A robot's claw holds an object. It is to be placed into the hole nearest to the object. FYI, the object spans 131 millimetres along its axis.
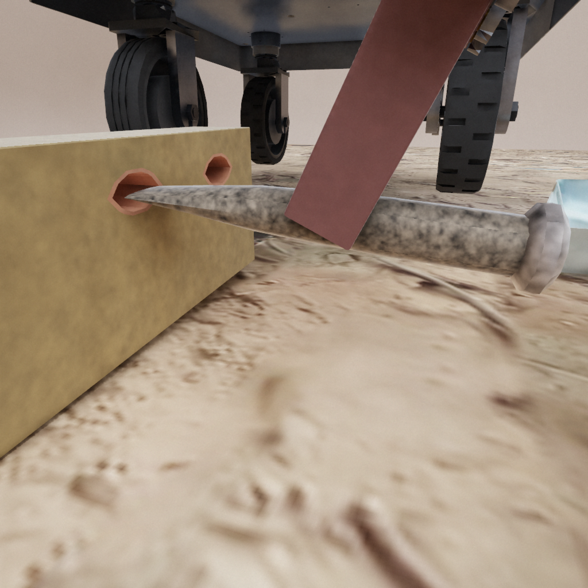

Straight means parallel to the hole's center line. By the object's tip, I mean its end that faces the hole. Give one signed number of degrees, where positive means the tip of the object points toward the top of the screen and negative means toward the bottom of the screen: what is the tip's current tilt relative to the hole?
4.3
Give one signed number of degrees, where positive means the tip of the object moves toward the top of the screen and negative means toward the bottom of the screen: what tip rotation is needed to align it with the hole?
-4.3
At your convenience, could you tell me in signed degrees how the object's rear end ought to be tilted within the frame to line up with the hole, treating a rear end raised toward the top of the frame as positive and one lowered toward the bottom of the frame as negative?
+4.3°
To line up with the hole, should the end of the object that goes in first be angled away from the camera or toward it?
away
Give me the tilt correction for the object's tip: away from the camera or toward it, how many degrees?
Away from the camera, 3.9°
